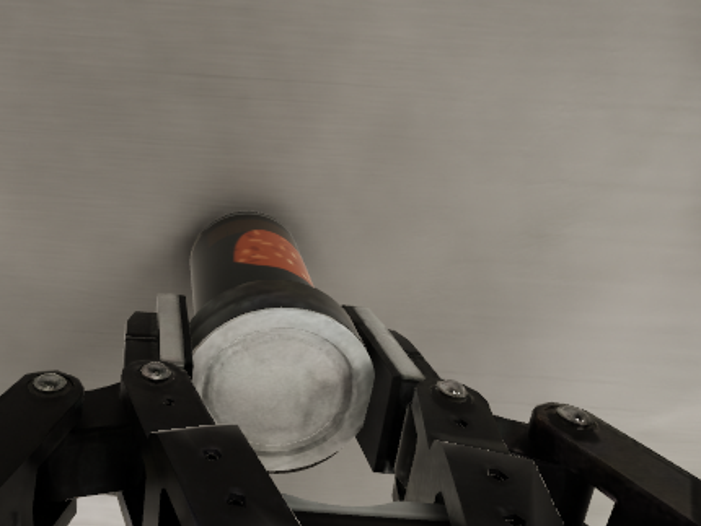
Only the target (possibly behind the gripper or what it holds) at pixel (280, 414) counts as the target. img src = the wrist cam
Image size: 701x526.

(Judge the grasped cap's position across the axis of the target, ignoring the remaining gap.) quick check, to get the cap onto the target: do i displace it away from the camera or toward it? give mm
away from the camera, 26.6 mm

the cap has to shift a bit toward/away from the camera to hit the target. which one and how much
away, 26.6 mm

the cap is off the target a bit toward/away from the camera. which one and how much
toward, 26.6 mm
